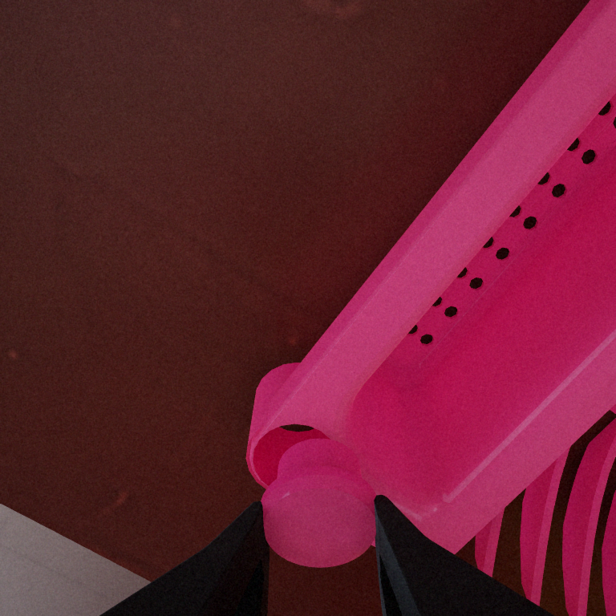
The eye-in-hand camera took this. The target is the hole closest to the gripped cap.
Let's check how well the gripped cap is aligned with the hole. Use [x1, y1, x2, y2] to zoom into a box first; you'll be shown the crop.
[200, 320, 440, 560]
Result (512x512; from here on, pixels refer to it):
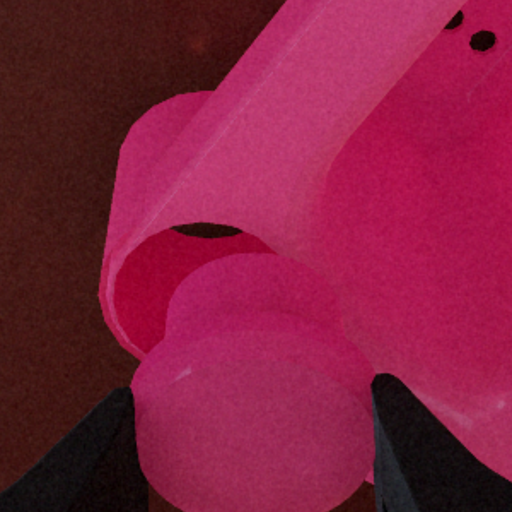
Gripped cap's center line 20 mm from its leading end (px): (255, 447)
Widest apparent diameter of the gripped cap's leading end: 175 px
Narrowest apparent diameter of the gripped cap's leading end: 131 px
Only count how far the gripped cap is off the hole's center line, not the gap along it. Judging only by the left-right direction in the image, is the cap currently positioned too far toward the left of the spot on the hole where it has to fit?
No
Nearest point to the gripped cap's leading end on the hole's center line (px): (202, 335)
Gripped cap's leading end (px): (254, 320)
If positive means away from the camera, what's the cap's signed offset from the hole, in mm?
-2 mm
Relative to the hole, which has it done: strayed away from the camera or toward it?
toward
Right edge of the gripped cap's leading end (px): (342, 321)
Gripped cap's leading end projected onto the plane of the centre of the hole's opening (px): (253, 285)
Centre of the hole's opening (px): (204, 299)
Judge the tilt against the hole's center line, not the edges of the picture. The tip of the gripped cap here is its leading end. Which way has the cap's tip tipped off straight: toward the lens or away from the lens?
Toward the lens, by 6°.
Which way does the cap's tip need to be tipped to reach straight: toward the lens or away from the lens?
Away from the lens, by 6°.
